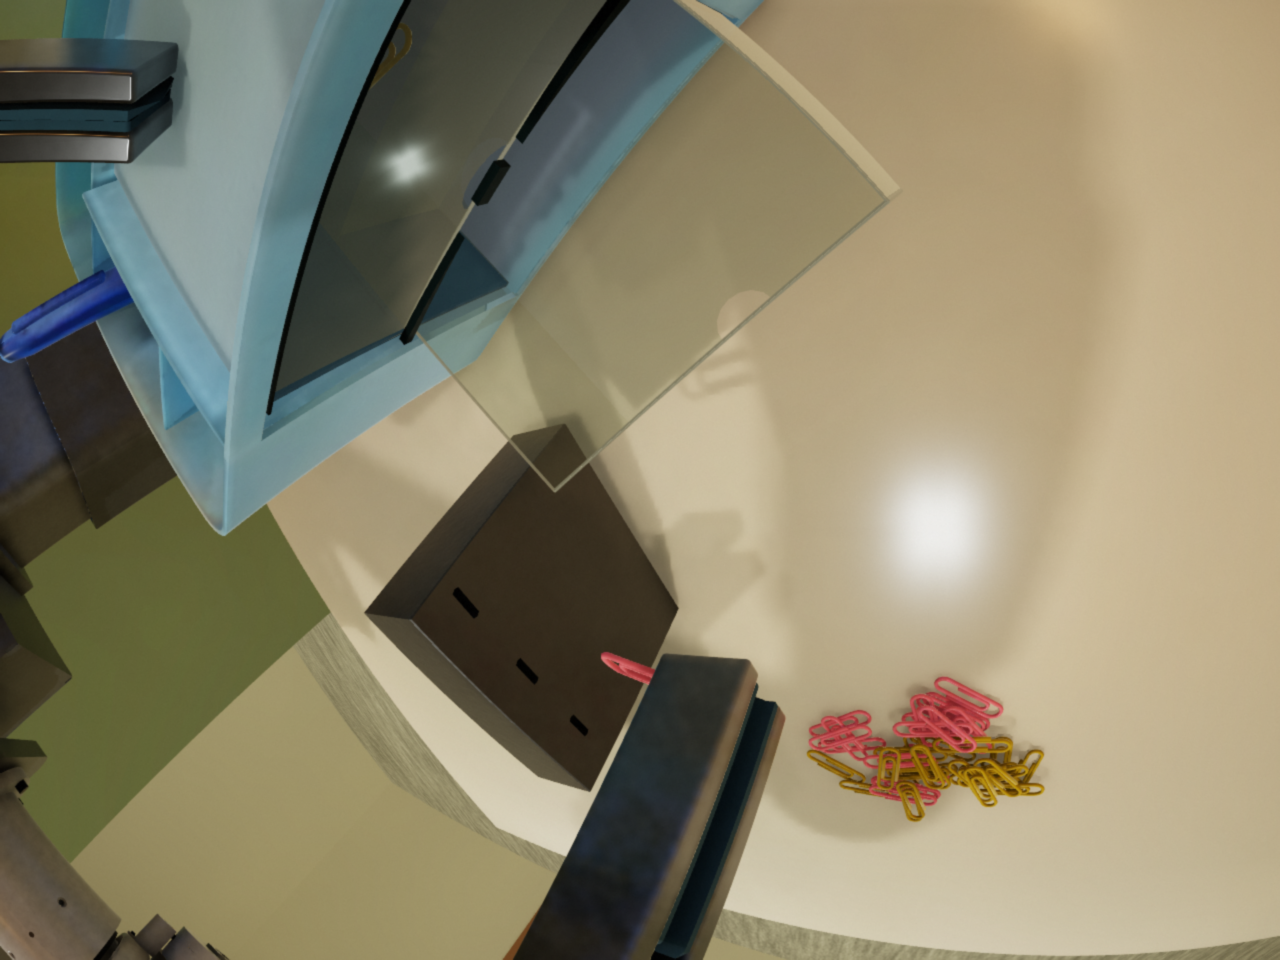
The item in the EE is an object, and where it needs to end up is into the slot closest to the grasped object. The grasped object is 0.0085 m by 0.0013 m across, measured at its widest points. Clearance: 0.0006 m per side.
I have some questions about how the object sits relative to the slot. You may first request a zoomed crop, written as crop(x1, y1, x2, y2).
crop(440, 540, 690, 790)
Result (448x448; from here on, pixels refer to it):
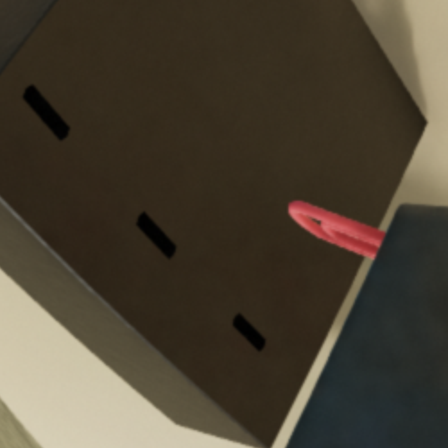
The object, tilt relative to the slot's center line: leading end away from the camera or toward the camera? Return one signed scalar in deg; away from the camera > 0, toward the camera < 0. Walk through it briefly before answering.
If it were straight, the object would be seen about 51° from end-on
It's seen about 46° from end-on
Its tail end leans 51 - 46 = 5° toward the camera, so its leading end points away from the camera
So: +5
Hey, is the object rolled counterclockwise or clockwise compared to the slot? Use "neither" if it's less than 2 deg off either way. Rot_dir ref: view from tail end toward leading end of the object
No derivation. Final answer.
counterclockwise
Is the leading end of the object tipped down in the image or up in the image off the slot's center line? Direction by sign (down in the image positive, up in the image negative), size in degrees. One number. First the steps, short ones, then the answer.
Leading end at (293, 213)
10 mm back along its center line: (346, 233)
If it were straight, that would be at (354, 219)
The difference has a component of 15.4 px down in the image
At about 7.7 px/mm, that's 15.4 / 7.7 = 2.0 mm
Its tail end leans asin(2.0 / 10) = 12° that way, so its leading end points up in the image
So: -12
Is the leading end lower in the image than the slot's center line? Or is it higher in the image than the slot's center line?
higher
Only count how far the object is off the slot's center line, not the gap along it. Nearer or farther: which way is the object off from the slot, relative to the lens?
Farther
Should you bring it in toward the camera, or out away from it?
In toward the camera
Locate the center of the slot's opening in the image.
(156, 235)
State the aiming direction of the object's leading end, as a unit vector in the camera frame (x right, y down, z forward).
[-0.71, -0.05, 0.70]
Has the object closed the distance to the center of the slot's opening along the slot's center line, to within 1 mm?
no
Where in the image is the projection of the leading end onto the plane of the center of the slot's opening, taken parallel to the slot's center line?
(167, 199)
